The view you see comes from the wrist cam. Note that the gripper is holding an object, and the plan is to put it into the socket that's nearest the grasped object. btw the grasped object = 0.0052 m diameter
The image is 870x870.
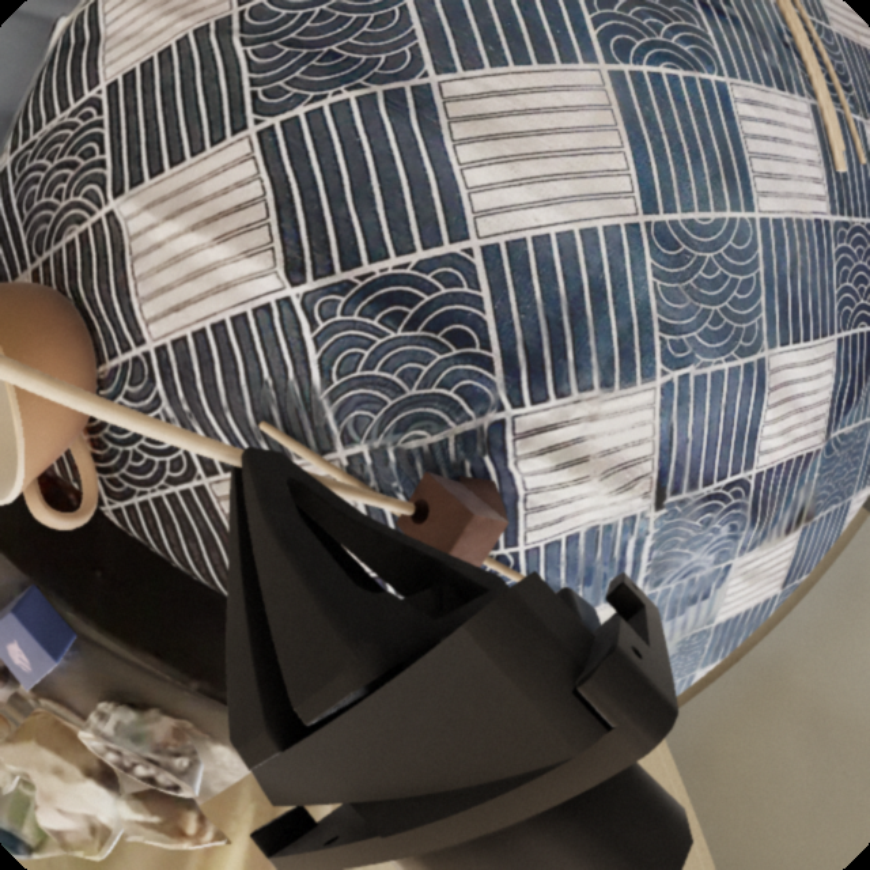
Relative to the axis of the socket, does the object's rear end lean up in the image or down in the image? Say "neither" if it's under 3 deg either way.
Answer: neither

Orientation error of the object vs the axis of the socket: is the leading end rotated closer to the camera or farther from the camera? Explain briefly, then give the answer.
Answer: If it were straight, the object would be seen about 48° from end-on
It's seen about 41° from end-on
Its rear end leans 48 - 41 = 7° closer to the camera, so its leading end points farther from the camera
Answer: farther

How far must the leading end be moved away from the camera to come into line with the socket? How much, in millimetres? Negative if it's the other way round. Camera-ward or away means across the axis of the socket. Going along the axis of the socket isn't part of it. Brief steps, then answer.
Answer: Leading end at (411, 509), socket at (419, 511)
Gap along the axis ≈ 2.4 mm
Pushed straight in, it lands at (415, 510)
Its miss has a component of 4.7 px farther from the camera
Scale that way ≈ 1.64 px/mm
Offset = 4.7 / 1.64 = 2.9 mm
Answer: -2.9
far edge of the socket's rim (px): (411, 509)
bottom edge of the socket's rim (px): (416, 524)
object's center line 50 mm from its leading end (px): (316, 482)
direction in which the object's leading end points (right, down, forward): [0.58, 0.31, 0.75]
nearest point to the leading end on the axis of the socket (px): (415, 510)
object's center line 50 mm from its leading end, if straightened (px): (305, 482)
